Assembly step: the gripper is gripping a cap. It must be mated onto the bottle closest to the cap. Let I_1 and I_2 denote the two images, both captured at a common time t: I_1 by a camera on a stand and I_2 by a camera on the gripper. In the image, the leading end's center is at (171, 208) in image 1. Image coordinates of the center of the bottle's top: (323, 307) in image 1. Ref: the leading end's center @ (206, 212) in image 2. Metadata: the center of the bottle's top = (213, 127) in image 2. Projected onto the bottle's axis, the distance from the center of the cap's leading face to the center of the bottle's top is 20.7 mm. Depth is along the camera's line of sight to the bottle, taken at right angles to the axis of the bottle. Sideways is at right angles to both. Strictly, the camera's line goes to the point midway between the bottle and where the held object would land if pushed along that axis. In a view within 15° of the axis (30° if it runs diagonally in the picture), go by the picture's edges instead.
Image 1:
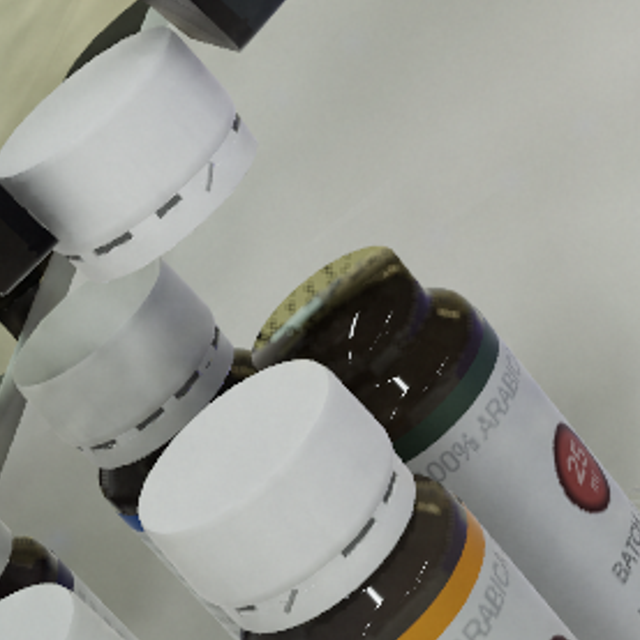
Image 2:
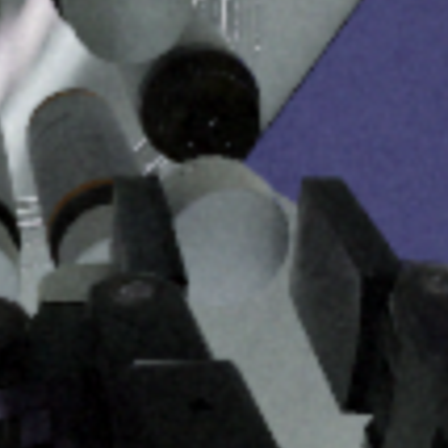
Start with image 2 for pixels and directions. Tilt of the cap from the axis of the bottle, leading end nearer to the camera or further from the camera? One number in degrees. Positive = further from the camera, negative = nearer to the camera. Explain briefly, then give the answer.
Leading end at (206, 212)
10 mm back along its center line: (221, 238)
If it were straight, that would be at (221, 240)
The difference has a component of 0.8 px nearer to the camera
At about 5.31 px/mm, that's 0.8 / 5.31 = 0.2 mm
Its tail end leans asin(0.2 / 10) = 1° that way, so its leading end points further from the camera
Final answer: 1

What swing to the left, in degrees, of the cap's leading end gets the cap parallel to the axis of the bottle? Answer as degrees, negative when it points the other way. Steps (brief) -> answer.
Leading end at (206, 212)
10 mm back along its center line: (221, 238)
If it were straight, that would be at (221, 240)
The difference has a component of 1.0 px to the right
At about 6.27 px/mm, that's 1.0 / 6.27 = 0.2 mm
Its tail end leans asin(0.2 / 10) = 1° that way, so its leading end points to the left
Final answer: -1

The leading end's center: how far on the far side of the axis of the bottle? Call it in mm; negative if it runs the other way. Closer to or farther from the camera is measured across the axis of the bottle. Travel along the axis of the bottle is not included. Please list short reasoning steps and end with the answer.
Image 2: leading end at (206, 212), bottle at (213, 127)
Image 1: leading end at (171, 208), bottle at (323, 307)
Let g be the gap along the axis, d the offset away from image 2's camera, and s the offset to the right in image 2
s ≈ -8.7 mm
In image 2 it looks 11.4 mm out along the axis: 0.44 g + 0.9 d + 0.05 s = 11.4
In image 1 it looks 16.3 mm out along the axis: 0.93 g - 0.29 d + 0.23 s = 16.3
Solving: g = 20.6 mm, d = 3.1 mm
Final answer: 3.1
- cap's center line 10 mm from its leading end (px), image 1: (103, 128)
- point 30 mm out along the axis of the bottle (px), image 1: (136, 83)
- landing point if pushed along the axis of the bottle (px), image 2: (180, 163)
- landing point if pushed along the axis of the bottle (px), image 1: (303, 363)
